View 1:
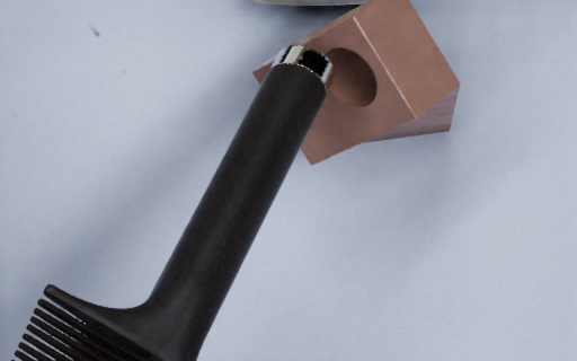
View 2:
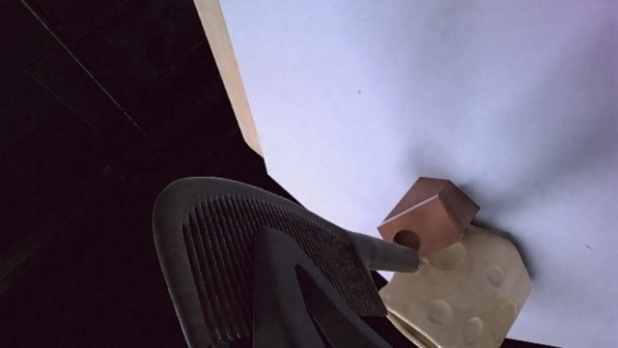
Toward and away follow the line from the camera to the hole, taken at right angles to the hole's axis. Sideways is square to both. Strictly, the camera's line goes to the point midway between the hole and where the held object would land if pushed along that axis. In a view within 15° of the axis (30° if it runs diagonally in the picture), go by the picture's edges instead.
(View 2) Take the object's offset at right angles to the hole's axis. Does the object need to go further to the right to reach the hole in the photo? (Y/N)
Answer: N
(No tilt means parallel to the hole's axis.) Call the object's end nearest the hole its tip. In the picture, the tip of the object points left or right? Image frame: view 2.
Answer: right
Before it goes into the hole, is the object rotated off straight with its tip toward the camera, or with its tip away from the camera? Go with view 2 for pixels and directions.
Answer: It's rotated with its tip away from the camera.
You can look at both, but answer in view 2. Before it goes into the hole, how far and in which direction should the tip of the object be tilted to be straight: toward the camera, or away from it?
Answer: 12° toward the camera
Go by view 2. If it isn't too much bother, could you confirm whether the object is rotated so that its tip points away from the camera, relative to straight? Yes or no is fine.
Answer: Yes
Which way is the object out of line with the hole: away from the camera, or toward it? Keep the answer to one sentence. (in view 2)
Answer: It is out of line away from the camera.
